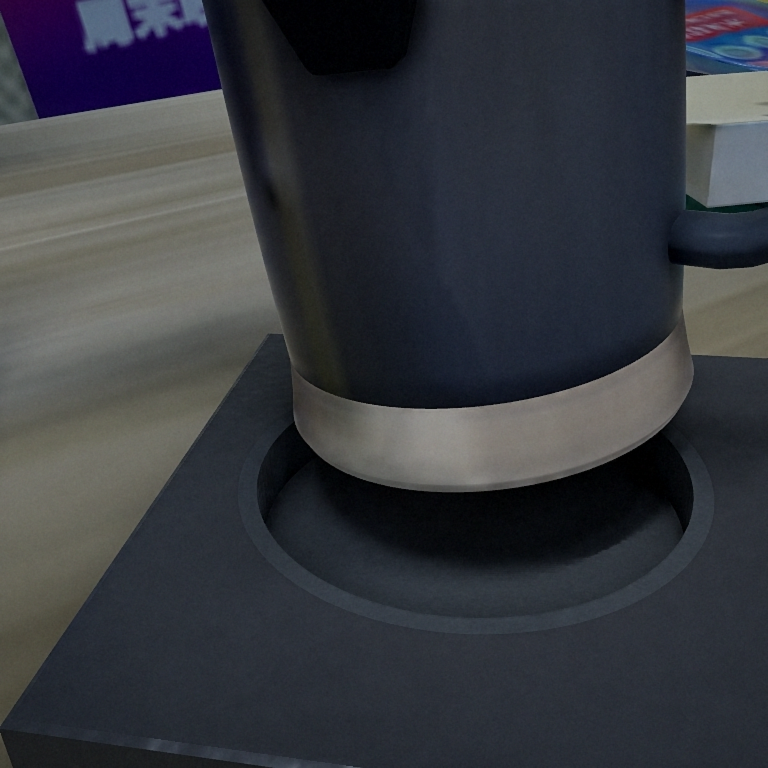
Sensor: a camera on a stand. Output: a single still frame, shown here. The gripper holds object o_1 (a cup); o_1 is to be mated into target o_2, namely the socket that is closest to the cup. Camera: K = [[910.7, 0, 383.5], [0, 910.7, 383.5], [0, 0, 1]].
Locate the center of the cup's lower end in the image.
[488, 390]

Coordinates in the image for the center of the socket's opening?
[470, 469]

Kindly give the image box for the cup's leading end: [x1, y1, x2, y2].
[302, 313, 688, 497]

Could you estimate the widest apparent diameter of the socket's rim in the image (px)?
435

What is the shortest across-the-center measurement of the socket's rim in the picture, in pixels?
247

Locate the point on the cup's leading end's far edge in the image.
[488, 314]

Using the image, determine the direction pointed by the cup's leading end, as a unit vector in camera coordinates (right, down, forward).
[0.17, 0.88, 0.44]

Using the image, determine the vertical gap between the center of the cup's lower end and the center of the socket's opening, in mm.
6.6

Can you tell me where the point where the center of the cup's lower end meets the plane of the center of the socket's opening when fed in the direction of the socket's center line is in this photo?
[487, 416]

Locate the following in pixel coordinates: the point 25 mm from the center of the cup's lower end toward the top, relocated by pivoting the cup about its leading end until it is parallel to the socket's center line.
[489, 281]

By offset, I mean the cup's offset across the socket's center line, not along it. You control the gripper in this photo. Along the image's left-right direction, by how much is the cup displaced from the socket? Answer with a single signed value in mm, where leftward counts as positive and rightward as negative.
-3.5 mm

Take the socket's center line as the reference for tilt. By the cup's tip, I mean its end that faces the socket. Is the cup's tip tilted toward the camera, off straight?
Yes.

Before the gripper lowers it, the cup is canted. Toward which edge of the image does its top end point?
Left

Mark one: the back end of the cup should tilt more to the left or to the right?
right

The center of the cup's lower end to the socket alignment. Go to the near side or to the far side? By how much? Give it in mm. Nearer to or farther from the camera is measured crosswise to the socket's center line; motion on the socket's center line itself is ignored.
20.1 mm to the near side

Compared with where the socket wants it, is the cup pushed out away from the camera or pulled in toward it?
Pushed out
